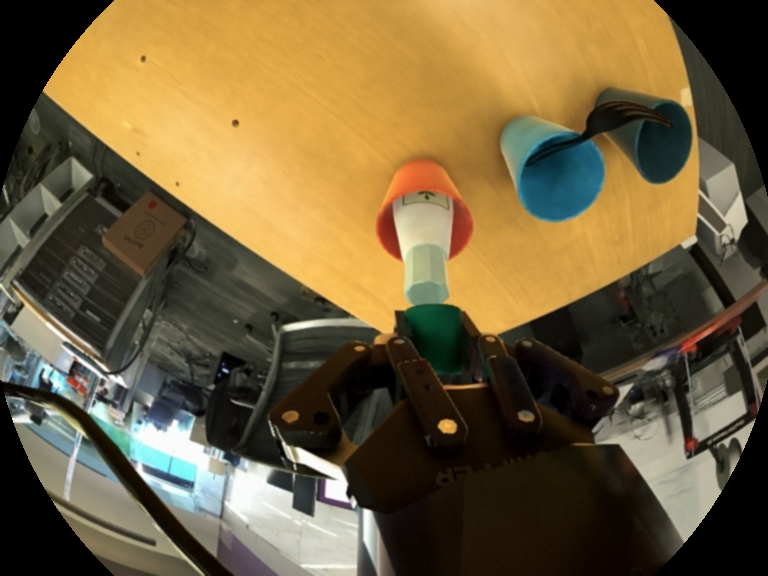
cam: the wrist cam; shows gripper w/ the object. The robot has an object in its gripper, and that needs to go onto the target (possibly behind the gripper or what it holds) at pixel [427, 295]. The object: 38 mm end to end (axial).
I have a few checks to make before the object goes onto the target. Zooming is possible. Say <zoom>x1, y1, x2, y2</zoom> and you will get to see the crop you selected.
<zoom>350, 260, 480, 390</zoom>
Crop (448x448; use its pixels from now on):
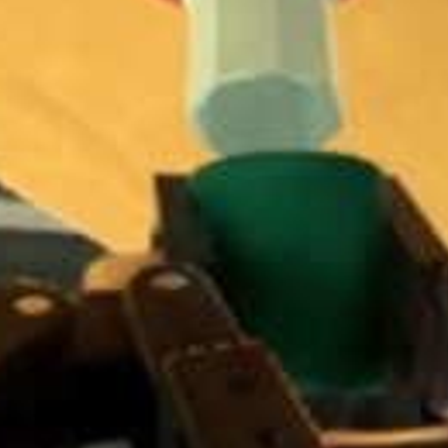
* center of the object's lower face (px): x=287, y=172
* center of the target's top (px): x=265, y=120
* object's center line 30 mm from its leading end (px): x=287, y=346
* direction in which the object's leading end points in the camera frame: [0.03, -0.95, 0.31]
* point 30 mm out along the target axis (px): x=269, y=263
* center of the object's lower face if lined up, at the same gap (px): x=267, y=174
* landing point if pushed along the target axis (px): x=284, y=119
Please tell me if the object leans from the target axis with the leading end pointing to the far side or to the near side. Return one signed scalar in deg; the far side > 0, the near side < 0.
-22
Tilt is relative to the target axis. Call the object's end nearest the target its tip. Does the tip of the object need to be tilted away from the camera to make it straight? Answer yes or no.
yes
